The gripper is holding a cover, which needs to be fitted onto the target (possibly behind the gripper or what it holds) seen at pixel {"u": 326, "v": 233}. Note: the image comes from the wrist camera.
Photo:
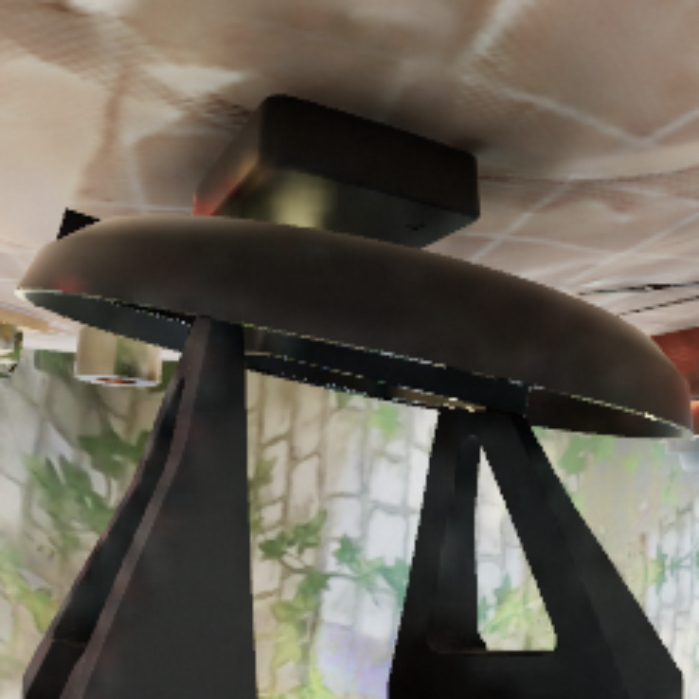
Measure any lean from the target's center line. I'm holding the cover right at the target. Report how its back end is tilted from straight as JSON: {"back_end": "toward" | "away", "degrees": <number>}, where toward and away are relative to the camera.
{"back_end": "away", "degrees": 5}
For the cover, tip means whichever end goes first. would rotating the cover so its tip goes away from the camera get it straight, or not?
yes
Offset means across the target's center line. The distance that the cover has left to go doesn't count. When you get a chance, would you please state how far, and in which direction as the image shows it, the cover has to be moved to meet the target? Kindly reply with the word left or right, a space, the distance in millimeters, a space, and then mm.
left 5 mm
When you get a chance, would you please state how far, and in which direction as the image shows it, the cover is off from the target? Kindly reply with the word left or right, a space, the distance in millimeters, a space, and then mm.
right 5 mm
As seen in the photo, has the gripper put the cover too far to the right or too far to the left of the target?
It has put it too far to the right.
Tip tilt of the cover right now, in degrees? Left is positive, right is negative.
-11°
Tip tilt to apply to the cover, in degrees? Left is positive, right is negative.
+11°
